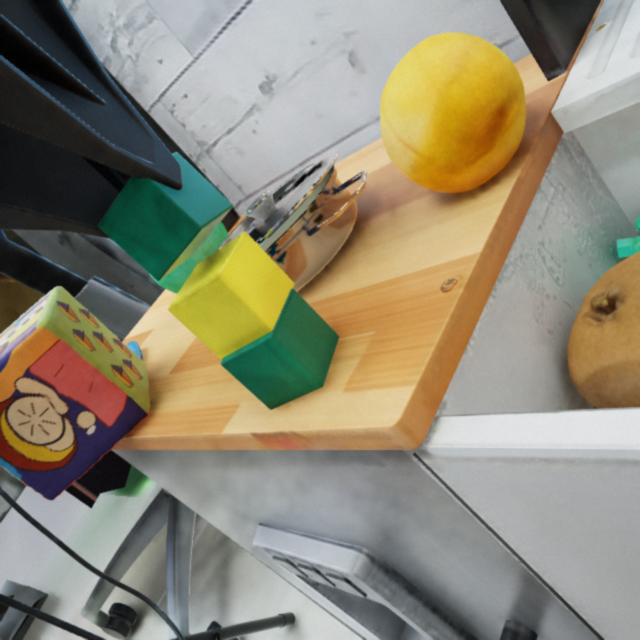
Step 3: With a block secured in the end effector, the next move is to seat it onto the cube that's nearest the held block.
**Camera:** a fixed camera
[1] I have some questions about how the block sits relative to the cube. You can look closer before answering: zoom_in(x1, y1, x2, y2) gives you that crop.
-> zoom_in(90, 160, 310, 380)
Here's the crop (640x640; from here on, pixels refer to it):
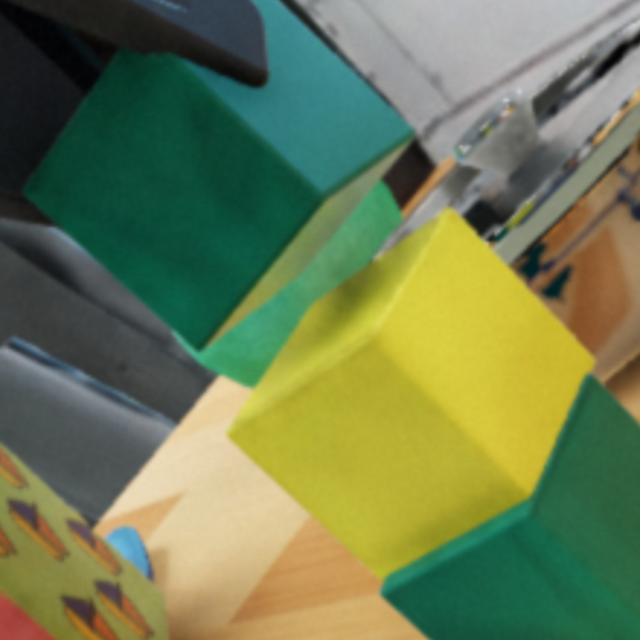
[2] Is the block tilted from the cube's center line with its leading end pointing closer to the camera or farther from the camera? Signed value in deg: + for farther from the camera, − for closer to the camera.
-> -15
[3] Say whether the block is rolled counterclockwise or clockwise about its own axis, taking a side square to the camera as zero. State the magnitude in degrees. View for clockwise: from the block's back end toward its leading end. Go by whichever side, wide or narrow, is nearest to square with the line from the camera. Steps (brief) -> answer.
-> Across its leading end, its midline runs from (251, 314) to (375, 164)
Square to the camera, that would run from (232, 324) to (390, 158)
So it's rolled about 32° clockwise
Answer: clockwise, 32°
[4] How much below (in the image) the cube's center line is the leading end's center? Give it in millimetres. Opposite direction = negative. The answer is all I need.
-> -4.6
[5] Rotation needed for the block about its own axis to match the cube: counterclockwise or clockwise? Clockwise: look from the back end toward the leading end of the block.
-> clockwise
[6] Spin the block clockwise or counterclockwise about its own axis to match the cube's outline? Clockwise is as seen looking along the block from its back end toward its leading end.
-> clockwise
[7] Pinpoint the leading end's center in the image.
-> (311, 241)
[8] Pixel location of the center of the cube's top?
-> (336, 317)
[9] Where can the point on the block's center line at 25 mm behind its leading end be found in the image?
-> (162, 102)
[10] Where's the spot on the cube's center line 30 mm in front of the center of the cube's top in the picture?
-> (160, 146)
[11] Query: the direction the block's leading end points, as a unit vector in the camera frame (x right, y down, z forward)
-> [0.72, 0.68, 0.12]
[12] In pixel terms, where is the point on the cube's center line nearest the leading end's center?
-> (286, 268)
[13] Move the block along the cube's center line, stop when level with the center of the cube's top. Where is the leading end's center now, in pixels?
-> (360, 290)
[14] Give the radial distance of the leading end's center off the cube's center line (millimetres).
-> 4.9 mm
